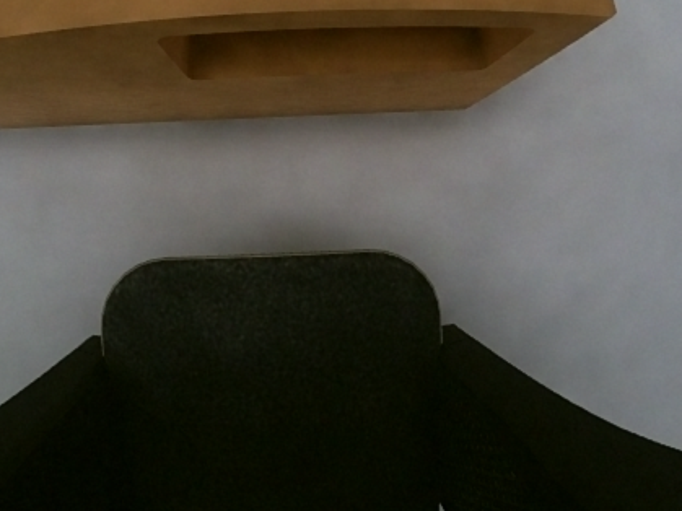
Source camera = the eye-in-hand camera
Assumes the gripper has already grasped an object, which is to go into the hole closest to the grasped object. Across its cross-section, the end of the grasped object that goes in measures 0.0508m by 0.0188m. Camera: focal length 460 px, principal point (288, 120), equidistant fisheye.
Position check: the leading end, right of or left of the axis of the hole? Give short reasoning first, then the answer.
Leading end at (267, 252), hole at (349, 53)
Gap along the axis ≈ 29.3 mm
Pushed straight in, it lands at (261, 75)
Its miss has a component of 88.8 px left
Scale that way ≈ 6.33 px/mm
Offset = 88.8 / 6.33 = 14.0 mm
=> Left

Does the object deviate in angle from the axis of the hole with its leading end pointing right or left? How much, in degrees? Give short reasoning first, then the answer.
Leading end at (267, 252)
30 mm back along its center line: (276, 426)
If it were straight, that would be at (275, 421)
The difference has a component of 2.4 px right
At about 6.02 px/mm, that's 2.4 / 6.02 = 0.4 mm
Its back end leans asin(0.4 / 30) = 1° that way, so its leading end points left
=> 1 degree left

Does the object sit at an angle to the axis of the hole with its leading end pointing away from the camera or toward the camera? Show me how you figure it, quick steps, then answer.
If it were straight, the object would be seen about 96° from end-on
It's seen about 91° from end-on
Its back end leans 96 - 91 = 5° toward the camera, so its leading end points away from the camera
=> Away

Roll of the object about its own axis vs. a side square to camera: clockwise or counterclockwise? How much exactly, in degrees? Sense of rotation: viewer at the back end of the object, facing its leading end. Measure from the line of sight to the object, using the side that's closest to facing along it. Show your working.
Across its leading end, its midline runs from (149, 254) to (385, 244)
Square to the camera, that would run from (148, 254) to (385, 244)
So it's rolled about 1° counterclockwise
=> 1 degree counterclockwise

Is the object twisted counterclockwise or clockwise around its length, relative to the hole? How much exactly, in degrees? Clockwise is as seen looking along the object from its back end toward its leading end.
2 degrees clockwise

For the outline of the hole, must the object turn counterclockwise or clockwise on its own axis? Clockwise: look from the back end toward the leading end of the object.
Counterclockwise

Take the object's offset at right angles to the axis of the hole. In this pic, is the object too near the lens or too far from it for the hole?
Too far
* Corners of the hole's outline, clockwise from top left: (153, 37), (539, 28), (484, 70), (188, 80)
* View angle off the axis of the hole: 71 degrees
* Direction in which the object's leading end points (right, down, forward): [-0.05, -0.96, 0.26]
